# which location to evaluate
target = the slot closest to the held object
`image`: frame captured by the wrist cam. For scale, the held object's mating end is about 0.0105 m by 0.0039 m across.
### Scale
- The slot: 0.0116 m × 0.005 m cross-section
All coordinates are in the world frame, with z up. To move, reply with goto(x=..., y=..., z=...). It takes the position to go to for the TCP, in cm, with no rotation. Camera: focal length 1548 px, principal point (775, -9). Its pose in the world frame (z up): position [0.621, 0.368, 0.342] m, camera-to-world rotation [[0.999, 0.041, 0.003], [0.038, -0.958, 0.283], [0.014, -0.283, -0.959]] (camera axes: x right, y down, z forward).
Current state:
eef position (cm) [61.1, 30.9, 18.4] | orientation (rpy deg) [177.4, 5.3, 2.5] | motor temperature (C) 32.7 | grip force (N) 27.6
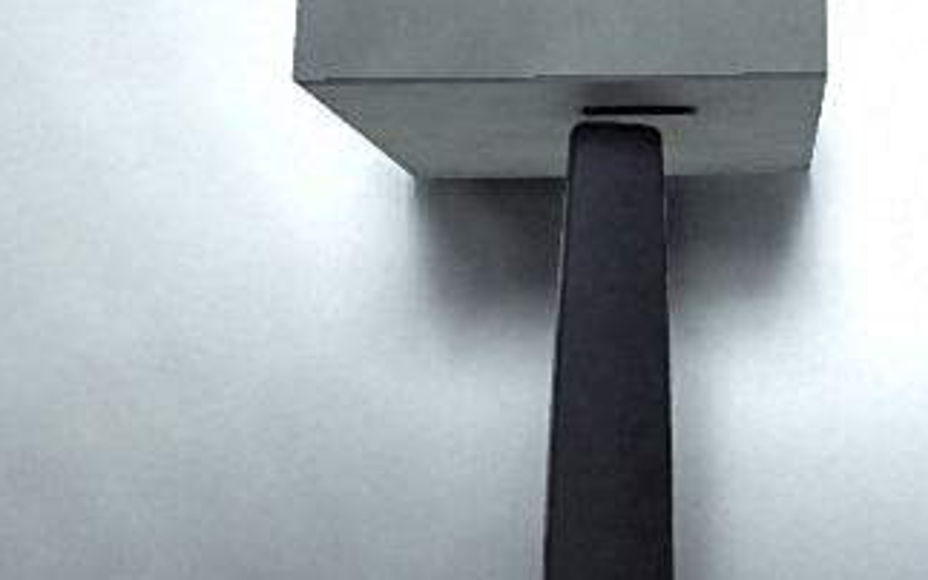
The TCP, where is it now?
[61.1, 30.9, 18.4]

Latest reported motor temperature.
32.7 C
